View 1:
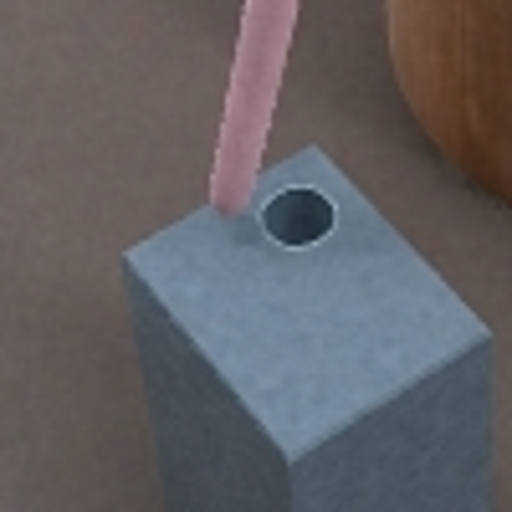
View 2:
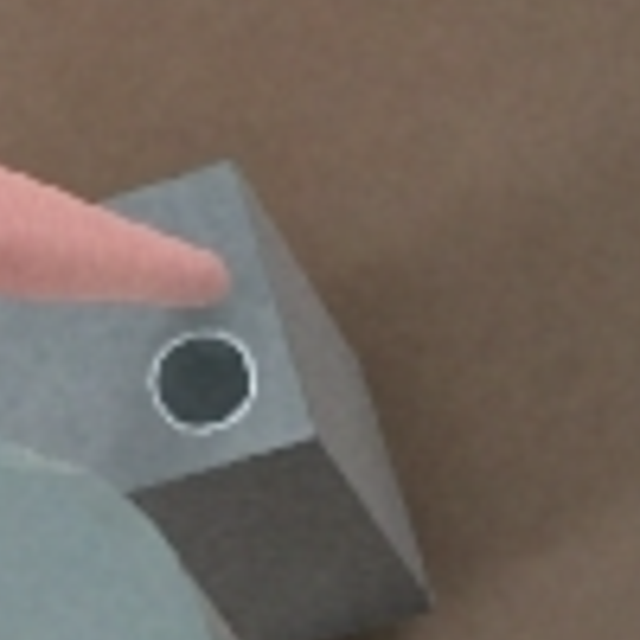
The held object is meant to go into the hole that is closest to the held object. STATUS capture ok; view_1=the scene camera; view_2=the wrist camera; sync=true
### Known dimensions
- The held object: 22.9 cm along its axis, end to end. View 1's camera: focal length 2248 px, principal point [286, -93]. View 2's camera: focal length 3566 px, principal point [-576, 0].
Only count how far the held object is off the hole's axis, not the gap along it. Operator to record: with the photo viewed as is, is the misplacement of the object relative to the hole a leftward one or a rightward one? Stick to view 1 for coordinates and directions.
Leftward
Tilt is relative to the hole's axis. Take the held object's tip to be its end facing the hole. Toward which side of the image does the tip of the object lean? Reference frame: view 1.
Left
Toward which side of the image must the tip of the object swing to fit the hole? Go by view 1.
Right
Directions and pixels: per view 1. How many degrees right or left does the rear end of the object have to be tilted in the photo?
15° left.
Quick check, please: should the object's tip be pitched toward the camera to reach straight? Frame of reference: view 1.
No
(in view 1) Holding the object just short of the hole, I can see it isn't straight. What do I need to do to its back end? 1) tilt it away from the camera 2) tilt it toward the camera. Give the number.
2
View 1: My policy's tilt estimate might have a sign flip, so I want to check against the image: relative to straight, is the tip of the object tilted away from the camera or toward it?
The tip is tilted toward the camera.
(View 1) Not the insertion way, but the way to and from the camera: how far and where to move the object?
0.8 mm farther from the camera
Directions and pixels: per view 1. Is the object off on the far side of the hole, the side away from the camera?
No
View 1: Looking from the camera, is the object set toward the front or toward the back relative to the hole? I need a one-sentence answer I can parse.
It is set toward the front.
